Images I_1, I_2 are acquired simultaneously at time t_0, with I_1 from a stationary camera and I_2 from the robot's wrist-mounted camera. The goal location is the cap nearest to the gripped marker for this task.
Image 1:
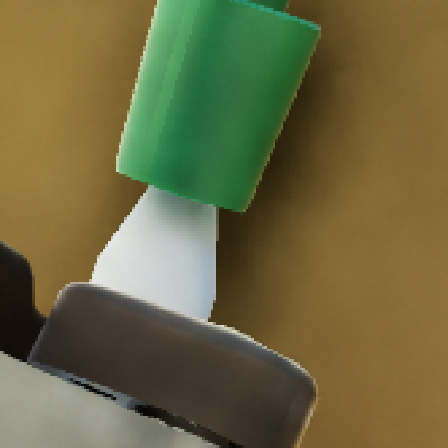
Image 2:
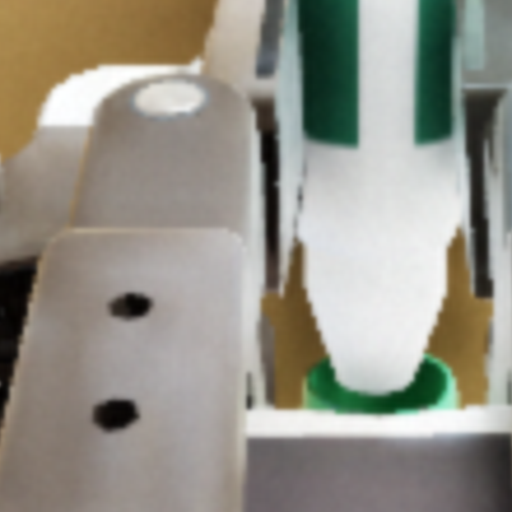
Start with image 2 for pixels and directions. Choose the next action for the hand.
It's lined up and straight, so guide it straight in.

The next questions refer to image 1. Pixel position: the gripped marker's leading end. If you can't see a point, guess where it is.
(183, 195)

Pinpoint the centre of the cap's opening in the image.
(180, 191)

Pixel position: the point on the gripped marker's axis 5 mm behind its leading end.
(170, 235)

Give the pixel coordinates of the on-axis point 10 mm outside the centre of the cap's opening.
(152, 272)

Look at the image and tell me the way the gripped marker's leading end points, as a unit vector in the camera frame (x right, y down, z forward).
[0.30, -0.94, -0.16]

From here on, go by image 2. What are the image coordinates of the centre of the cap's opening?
(379, 379)

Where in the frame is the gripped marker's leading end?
(375, 375)

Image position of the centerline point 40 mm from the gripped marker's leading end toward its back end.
(377, 7)

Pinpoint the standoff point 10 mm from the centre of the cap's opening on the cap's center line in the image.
(380, 293)

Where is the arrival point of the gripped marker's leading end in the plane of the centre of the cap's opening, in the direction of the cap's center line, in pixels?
(375, 378)

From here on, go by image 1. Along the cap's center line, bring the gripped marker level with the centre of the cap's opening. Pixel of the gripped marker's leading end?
(184, 192)
